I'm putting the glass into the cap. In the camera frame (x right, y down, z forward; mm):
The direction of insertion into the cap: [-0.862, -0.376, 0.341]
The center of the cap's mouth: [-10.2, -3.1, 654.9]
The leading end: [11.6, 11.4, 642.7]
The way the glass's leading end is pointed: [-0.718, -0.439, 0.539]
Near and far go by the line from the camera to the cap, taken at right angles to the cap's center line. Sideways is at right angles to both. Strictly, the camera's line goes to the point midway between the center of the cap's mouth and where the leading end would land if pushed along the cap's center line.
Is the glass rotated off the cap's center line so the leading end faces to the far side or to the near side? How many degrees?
13 deg to the far side

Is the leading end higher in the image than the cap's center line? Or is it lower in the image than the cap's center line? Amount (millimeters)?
5 mm lower

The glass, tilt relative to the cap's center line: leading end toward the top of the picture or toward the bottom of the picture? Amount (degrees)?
7 deg up

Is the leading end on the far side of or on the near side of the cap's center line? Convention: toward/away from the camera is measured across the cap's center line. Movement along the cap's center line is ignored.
near side
